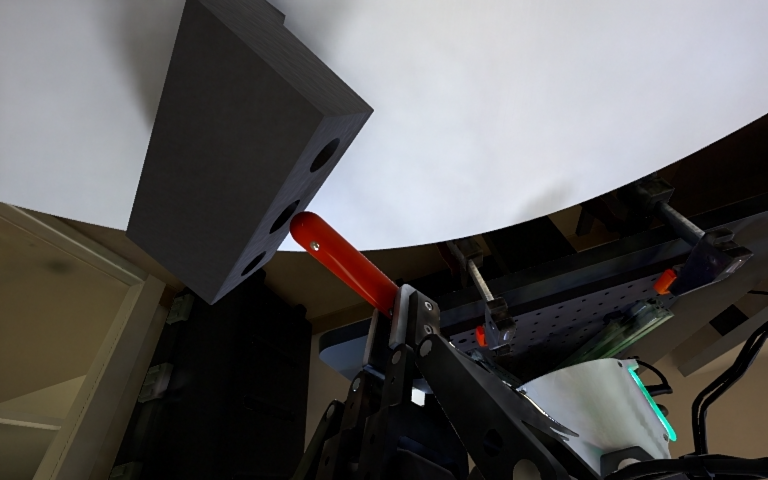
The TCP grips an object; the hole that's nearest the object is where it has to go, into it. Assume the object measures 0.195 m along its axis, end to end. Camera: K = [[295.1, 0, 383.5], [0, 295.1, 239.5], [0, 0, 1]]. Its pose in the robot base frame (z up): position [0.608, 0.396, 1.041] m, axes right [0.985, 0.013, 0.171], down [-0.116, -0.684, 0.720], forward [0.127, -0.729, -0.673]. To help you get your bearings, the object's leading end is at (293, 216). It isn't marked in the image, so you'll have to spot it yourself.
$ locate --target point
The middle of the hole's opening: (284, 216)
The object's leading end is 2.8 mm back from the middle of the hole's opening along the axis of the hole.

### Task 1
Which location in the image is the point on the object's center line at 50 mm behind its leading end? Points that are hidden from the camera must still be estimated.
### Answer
(369, 282)
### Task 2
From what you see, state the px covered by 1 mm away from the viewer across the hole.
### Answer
0.5
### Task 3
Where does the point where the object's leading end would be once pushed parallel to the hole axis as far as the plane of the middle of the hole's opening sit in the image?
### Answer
(289, 213)
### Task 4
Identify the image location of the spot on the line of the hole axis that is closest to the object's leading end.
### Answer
(289, 220)
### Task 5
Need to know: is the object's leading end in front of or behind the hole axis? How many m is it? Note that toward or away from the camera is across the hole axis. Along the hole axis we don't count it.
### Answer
behind, 0.002 m
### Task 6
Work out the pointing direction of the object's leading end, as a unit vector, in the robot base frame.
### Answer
[-0.67, 0.50, -0.55]
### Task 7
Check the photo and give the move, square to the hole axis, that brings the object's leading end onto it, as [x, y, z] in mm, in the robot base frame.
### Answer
[-2.1, 0.1, 2.6]
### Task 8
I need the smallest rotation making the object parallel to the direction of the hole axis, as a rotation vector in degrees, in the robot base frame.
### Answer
[0, 0, 0]
